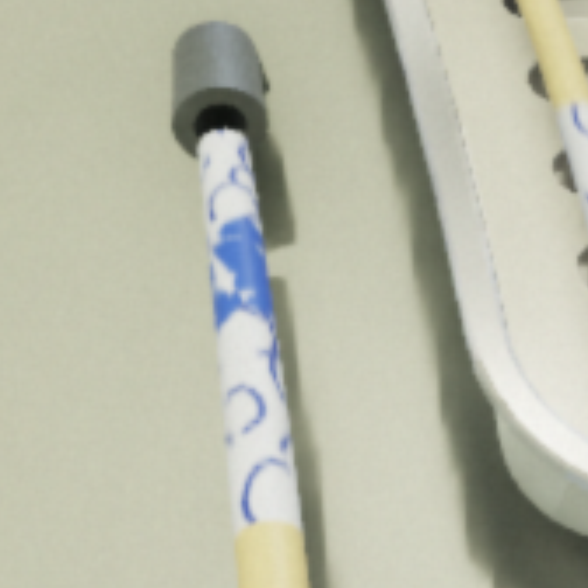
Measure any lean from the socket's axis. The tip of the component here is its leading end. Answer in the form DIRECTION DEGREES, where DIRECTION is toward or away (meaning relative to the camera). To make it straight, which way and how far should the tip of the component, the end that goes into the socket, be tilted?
away 9
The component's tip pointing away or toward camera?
toward
